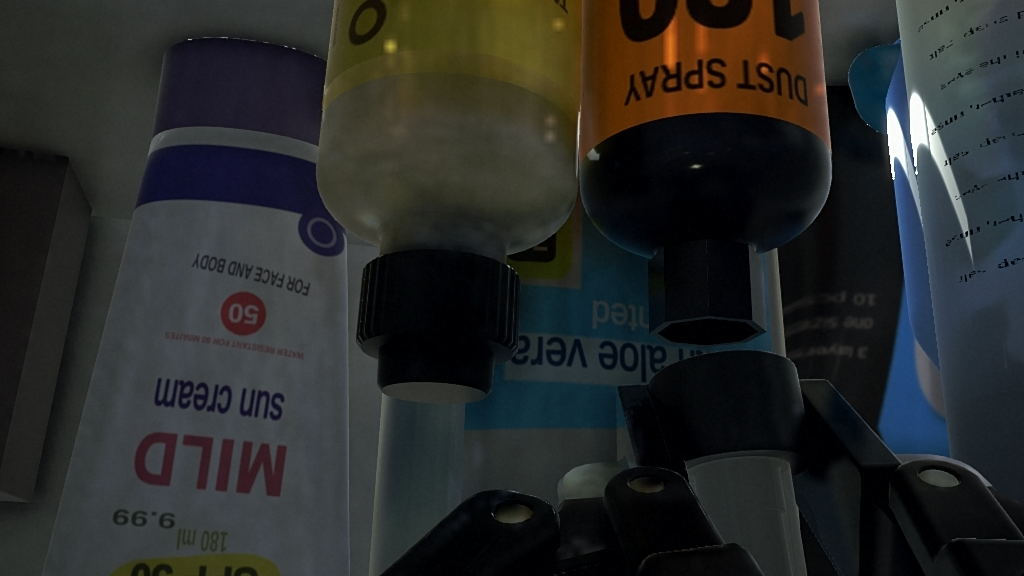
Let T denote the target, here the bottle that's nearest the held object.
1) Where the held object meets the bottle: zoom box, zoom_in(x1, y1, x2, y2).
zoom_in(490, 156, 910, 576)
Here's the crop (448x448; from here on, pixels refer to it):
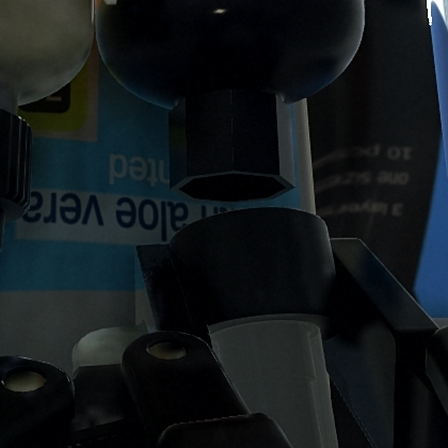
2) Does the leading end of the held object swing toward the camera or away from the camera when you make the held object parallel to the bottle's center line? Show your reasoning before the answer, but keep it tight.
If it were straight, the held object would be seen about 77° from end-on
It's seen about 70° from end-on
Its back end leans 77 - 70 = 7° toward the camera, so its leading end points away from the camera
Answer: Toward
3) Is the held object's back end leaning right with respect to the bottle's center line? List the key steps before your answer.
Leading end at (246, 235)
30 mm back along its center line: (275, 418)
If it were straight, that would be at (254, 422)
The difference has a component of 21.2 px right
At about 6.64 px/mm, that's 21.2 / 6.64 = 3.2 mm
Its back end leans asin(3.2 / 30) = 6° that way, so its leading end points left
Answer: Yes
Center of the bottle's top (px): (231, 188)
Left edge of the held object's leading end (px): (168, 244)
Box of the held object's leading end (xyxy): [168, 205, 326, 261]
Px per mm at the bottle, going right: 6.0
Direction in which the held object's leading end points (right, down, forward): [-0.04, -0.89, 0.46]
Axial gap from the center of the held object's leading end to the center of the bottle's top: 8.2 mm
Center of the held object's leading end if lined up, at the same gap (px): (233, 235)
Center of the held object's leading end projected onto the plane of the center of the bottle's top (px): (244, 188)
